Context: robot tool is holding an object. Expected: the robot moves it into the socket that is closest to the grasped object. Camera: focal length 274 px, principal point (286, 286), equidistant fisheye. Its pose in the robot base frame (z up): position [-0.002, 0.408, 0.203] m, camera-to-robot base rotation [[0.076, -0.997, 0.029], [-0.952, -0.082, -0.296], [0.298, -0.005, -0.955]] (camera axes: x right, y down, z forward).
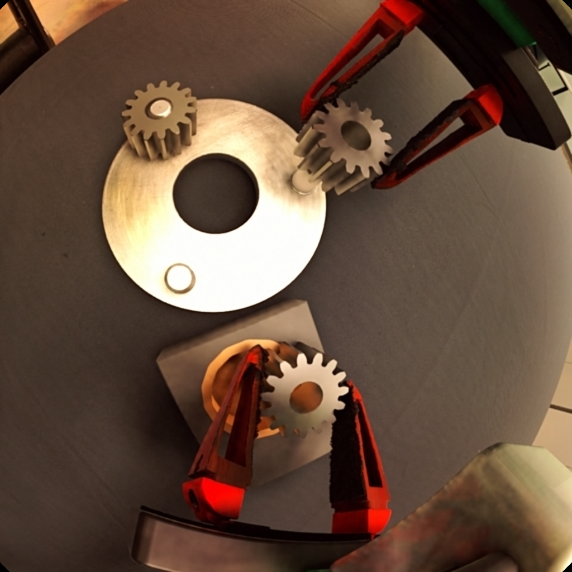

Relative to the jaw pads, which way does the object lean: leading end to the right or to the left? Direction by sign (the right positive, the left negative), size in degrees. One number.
-1

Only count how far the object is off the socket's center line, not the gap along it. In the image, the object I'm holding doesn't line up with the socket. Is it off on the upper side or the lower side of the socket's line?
upper

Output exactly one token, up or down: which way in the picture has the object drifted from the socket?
up

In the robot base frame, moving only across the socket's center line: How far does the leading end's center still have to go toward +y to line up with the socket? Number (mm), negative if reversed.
16

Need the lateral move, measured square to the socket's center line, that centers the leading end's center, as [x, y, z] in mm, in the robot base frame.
[-7.3, 15.9, 0.0]

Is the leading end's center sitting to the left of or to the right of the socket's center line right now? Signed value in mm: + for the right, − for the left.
16

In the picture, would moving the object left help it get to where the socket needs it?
Yes

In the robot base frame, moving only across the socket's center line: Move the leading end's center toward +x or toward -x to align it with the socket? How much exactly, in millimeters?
7 mm -x
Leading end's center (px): (288, 380)
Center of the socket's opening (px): (256, 392)
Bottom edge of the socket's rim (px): (258, 431)
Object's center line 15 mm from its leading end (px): (298, 390)
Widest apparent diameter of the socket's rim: 90 px
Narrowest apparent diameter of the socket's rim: 81 px
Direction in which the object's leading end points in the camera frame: [-0.30, 0.00, 0.95]
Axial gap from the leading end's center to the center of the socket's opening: 2 mm
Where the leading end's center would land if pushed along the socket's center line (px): (287, 378)
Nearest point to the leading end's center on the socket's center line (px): (257, 393)
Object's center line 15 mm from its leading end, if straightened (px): (298, 390)
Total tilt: 1°
